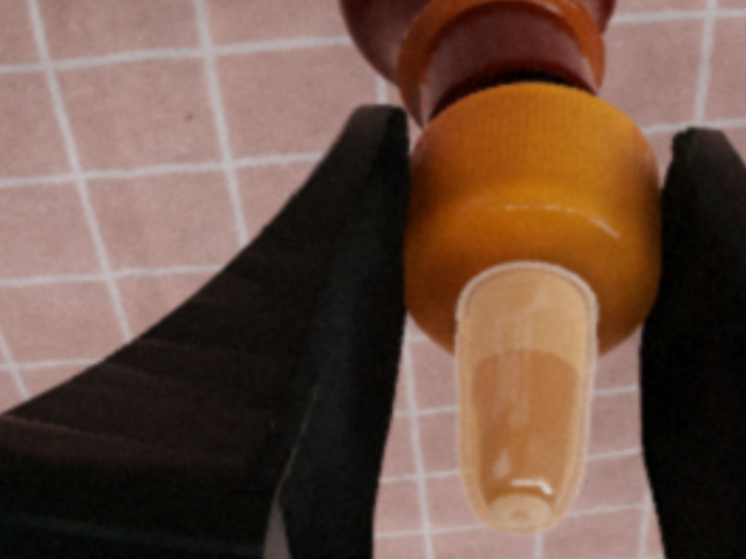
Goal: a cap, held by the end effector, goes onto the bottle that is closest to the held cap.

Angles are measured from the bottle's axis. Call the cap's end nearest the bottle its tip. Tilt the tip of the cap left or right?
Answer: Left
